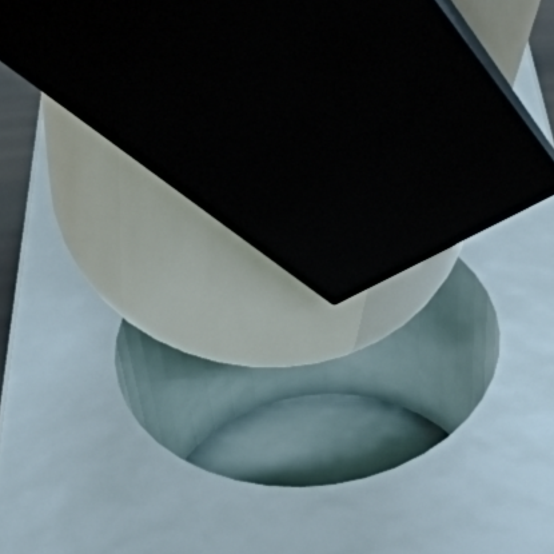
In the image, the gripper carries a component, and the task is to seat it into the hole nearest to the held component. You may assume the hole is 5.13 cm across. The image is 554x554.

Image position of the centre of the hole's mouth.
[307, 336]

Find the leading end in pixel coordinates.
[262, 200]

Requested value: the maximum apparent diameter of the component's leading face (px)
403

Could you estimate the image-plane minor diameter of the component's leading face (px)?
320

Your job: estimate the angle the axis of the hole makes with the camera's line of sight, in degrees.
45

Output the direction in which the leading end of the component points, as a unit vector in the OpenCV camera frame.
[-0.15, 0.51, 0.85]

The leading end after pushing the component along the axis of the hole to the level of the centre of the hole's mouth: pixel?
[276, 327]

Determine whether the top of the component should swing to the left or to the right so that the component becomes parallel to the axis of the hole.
left

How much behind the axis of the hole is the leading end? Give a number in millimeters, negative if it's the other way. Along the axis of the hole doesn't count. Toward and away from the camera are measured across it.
2.2

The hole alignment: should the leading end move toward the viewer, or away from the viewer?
toward

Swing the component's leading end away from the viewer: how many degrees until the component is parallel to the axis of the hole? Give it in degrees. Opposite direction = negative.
-13

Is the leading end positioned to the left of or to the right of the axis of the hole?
left
